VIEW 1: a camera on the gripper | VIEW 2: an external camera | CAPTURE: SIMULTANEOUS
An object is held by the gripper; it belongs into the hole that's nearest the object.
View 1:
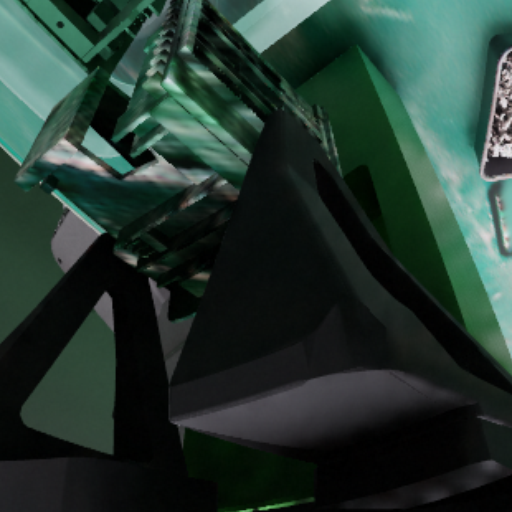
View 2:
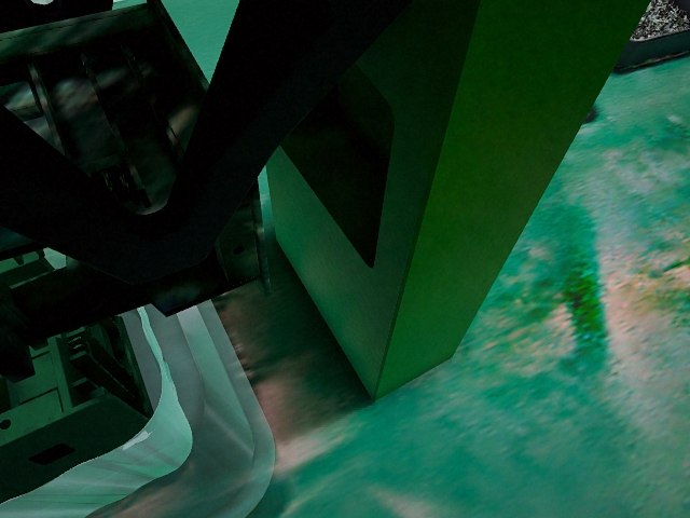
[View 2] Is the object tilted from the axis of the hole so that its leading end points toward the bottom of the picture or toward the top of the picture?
Down
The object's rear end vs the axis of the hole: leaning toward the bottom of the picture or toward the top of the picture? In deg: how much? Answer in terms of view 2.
2 degrees up
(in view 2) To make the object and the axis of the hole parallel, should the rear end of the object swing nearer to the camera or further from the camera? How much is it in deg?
1 degree further
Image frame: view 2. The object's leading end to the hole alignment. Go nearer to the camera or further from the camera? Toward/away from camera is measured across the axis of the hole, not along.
Nearer
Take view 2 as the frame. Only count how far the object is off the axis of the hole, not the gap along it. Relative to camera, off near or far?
Far
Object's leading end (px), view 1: (253, 217)
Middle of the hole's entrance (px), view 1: (296, 274)
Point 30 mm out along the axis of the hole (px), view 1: (230, 222)
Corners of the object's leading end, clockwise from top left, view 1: (186, 198), (326, 105), (358, 245), (168, 335)
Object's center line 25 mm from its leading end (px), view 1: (190, 166)
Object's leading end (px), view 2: (215, 155)
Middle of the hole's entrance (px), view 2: (314, 121)
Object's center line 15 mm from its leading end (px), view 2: (153, 175)
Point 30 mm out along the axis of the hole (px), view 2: (198, 163)
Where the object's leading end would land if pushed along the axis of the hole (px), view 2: (308, 122)
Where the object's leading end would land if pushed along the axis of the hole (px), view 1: (306, 260)
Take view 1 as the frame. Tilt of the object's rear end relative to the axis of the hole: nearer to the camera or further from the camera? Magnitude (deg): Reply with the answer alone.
2 degrees nearer
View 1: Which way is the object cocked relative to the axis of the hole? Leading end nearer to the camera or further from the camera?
Further
